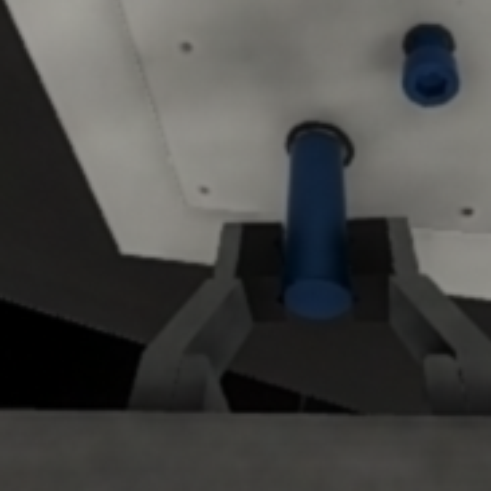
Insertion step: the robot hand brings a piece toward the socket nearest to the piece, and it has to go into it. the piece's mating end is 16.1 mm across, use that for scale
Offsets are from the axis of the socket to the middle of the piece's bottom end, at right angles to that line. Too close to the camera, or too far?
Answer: Too close.
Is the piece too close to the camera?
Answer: Yes.
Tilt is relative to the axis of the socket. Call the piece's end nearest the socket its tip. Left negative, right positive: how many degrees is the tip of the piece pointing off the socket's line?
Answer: -9°
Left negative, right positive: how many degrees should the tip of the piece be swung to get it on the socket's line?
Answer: 9°
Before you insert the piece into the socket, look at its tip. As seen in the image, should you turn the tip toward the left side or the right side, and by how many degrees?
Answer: The right side, 9 degrees
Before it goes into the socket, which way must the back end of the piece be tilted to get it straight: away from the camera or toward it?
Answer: The back end must be tilted 2° away from the camera.
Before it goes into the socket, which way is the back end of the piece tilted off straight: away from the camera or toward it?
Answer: The back end is tilted 2° toward the camera.
